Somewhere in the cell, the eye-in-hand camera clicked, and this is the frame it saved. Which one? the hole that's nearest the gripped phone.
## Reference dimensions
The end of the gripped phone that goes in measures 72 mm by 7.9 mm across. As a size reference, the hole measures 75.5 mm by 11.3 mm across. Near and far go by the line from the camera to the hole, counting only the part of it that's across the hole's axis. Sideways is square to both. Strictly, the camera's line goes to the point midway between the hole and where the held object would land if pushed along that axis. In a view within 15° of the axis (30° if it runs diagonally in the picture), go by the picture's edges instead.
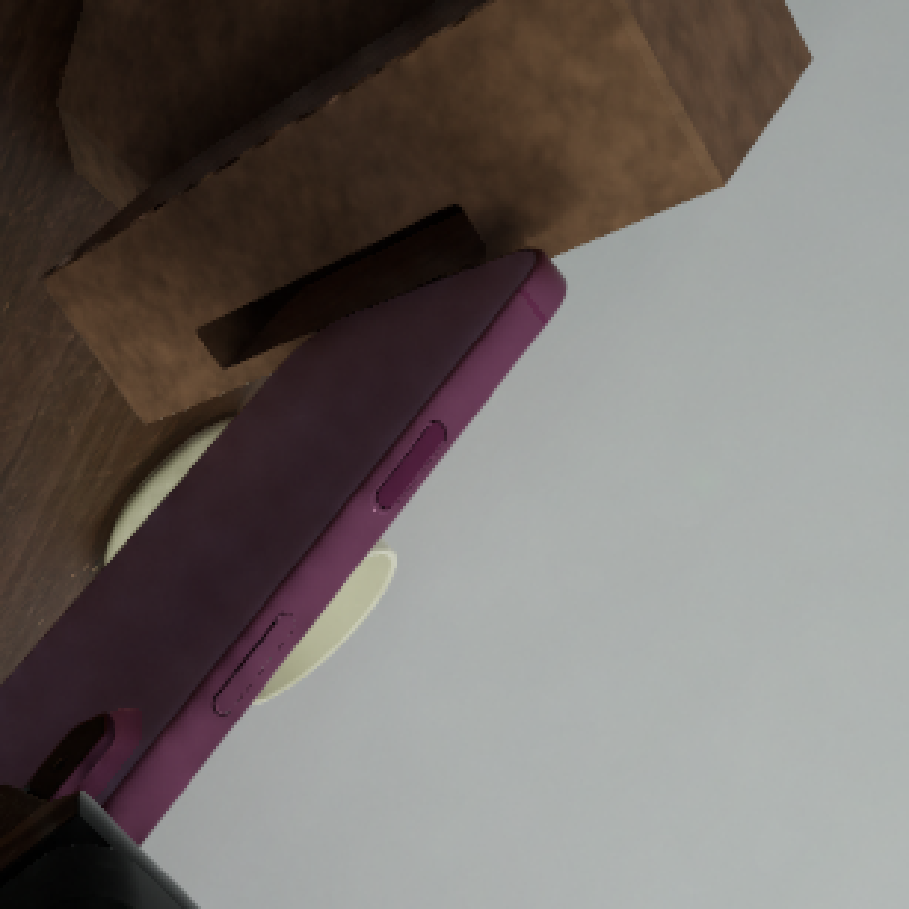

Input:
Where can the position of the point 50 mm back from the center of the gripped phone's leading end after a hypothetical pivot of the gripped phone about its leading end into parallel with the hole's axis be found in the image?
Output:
(304, 453)

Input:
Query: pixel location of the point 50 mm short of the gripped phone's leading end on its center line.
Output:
(284, 482)

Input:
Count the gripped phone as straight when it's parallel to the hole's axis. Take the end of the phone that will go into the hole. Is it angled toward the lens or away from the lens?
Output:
Toward the lens

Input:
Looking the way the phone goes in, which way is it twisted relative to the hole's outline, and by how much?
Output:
Counterclockwise, 2°

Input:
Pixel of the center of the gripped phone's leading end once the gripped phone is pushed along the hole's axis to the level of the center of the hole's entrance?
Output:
(451, 282)

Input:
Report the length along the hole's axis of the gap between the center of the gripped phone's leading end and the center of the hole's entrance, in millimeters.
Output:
6 mm

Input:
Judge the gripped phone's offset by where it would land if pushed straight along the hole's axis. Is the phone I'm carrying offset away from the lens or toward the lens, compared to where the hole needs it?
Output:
It's offset toward the lens.

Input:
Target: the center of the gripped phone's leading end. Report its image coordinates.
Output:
(436, 298)

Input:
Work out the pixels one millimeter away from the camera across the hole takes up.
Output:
3.7

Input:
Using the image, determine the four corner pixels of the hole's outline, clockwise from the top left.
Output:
(193, 329), (458, 201), (490, 254), (222, 370)

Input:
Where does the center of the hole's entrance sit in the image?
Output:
(326, 295)
